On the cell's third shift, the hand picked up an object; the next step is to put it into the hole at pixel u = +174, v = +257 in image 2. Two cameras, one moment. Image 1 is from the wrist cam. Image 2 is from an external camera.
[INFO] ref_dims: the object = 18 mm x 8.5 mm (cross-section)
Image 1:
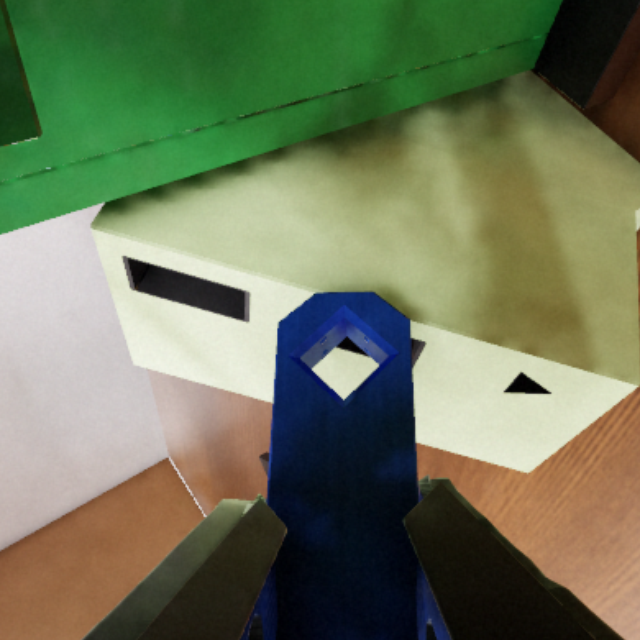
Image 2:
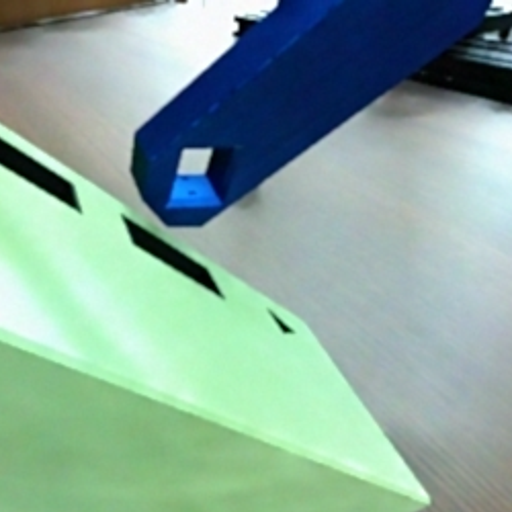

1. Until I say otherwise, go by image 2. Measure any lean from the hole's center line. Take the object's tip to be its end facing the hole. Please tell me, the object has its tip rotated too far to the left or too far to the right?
Too far to the left.

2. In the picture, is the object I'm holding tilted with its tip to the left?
Yes

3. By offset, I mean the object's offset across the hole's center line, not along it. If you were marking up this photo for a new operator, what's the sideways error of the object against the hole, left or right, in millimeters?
Left, 9 mm

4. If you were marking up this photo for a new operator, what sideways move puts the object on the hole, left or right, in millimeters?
Right, 9 mm

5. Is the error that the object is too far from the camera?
Yes

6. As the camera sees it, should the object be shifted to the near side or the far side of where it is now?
the near side

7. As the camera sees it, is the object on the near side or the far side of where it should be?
the far side
